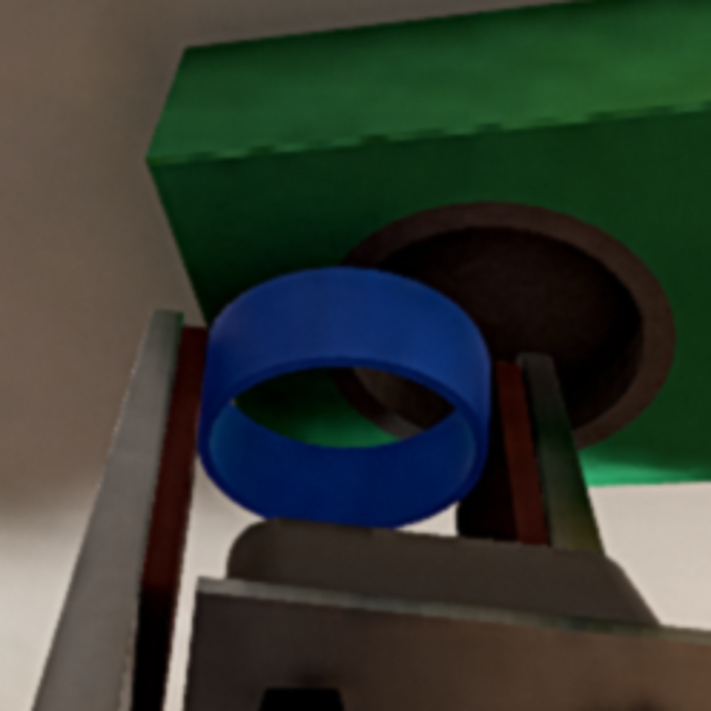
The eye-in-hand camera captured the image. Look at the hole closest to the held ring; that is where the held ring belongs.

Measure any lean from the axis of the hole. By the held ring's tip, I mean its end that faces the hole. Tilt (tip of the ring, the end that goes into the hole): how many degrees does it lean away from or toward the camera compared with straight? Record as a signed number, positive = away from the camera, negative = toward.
-4.2°
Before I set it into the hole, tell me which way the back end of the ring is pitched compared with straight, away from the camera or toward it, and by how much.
Away from the camera by 4.2°
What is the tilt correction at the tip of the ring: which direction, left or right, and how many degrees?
Right, 5.9°
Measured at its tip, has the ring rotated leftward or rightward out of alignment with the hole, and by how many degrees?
Leftward, 5.9°
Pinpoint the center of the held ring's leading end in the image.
[344, 367]
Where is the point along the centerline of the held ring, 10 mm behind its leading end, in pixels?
[342, 436]
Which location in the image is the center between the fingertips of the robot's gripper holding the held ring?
[337, 423]
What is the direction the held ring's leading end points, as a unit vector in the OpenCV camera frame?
[0.04, -0.77, 0.63]
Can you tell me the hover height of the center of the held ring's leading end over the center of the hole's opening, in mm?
8.2 mm
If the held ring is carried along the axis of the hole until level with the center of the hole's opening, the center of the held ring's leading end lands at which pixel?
[353, 319]
